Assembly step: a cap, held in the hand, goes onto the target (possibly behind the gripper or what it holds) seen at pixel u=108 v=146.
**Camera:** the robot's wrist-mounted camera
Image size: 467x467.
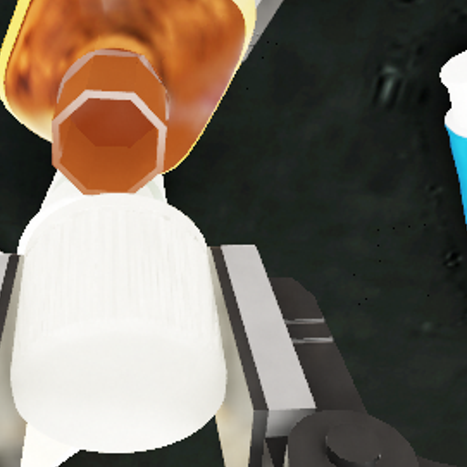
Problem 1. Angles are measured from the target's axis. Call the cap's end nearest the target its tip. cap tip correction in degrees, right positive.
4
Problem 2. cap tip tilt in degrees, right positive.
-4
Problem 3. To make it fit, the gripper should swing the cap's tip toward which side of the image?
Right
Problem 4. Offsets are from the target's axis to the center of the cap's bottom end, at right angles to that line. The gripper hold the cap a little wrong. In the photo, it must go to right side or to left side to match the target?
Left side
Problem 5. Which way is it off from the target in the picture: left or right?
Right
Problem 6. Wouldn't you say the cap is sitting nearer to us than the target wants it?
No
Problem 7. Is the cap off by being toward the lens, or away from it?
Away from the lens, 5 mm.
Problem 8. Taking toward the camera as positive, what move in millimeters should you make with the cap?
5 mm
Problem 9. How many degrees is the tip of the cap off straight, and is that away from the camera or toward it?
9°, toward the camera
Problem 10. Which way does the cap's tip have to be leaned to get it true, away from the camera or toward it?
Away
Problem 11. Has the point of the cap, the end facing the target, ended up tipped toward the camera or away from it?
Toward the camera
